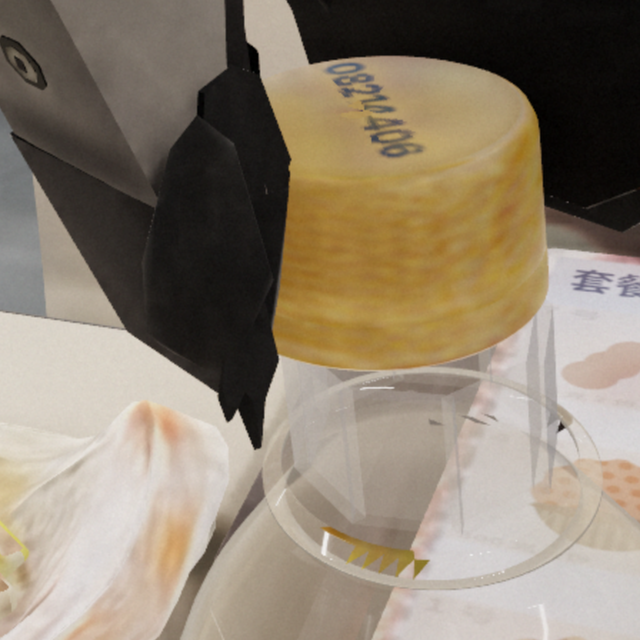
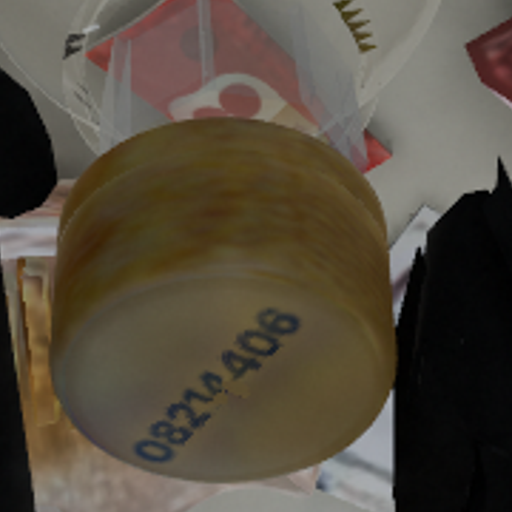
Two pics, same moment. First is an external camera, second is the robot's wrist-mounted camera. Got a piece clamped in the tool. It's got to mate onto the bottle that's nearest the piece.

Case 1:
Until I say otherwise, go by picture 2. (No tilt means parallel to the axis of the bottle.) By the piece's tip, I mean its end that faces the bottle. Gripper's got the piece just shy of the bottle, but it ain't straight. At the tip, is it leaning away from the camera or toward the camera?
Toward
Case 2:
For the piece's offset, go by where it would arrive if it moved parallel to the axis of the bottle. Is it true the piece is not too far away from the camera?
No
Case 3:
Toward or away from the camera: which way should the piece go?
Toward the camera
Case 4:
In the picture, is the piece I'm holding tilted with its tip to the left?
No
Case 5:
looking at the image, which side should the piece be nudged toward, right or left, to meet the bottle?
right
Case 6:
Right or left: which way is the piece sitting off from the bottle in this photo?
left
